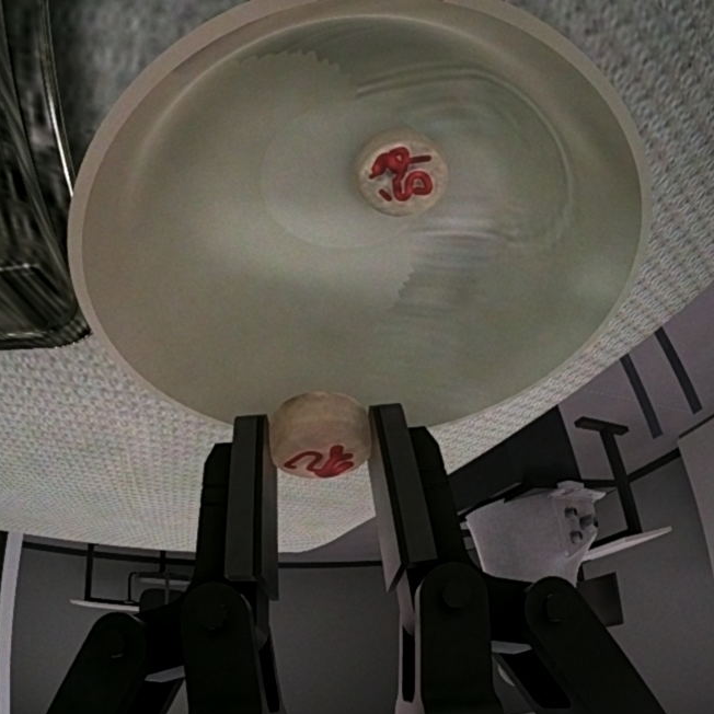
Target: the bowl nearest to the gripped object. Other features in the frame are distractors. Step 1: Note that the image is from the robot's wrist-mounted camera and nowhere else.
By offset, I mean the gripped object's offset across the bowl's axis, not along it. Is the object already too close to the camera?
No

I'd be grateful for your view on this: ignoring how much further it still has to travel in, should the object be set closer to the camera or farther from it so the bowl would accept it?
closer

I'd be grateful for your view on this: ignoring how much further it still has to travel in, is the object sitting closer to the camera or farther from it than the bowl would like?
farther

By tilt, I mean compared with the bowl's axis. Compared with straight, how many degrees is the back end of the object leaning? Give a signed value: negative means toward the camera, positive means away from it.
-7°

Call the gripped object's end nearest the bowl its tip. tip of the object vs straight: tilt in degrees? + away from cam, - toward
+7°

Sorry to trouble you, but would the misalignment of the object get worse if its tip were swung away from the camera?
Yes

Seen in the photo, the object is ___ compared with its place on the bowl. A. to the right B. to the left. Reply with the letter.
B
